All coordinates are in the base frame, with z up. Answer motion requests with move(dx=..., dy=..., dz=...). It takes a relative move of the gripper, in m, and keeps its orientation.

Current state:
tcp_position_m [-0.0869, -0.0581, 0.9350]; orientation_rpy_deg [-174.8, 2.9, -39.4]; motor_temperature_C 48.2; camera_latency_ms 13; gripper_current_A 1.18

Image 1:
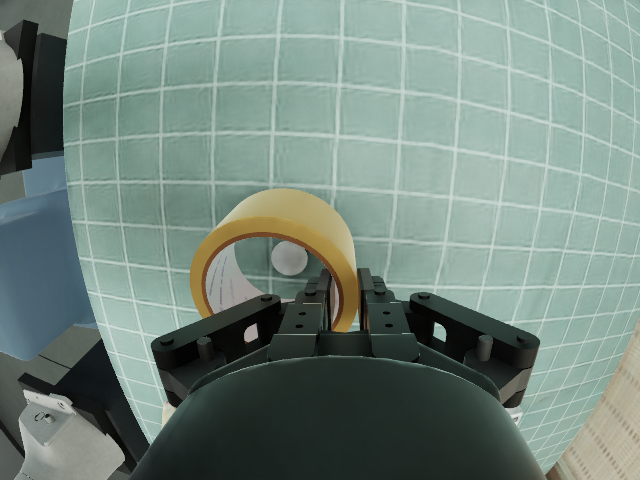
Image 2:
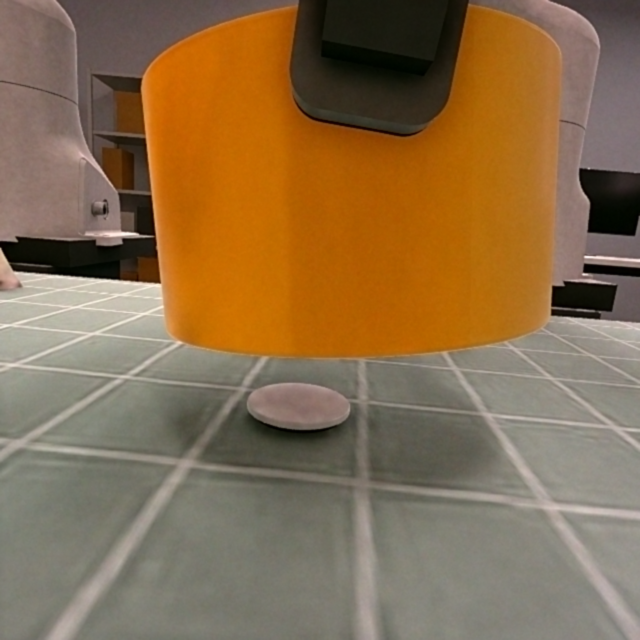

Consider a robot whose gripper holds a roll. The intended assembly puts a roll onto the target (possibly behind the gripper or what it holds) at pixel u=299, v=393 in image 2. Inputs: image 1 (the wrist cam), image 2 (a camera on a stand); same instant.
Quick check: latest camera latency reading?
13 ms
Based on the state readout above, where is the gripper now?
[-0.0869, -0.0581, 0.9350]
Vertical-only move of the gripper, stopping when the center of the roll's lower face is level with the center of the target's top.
move(dx=0.0000, dy=0.0000, dz=-0.0240)
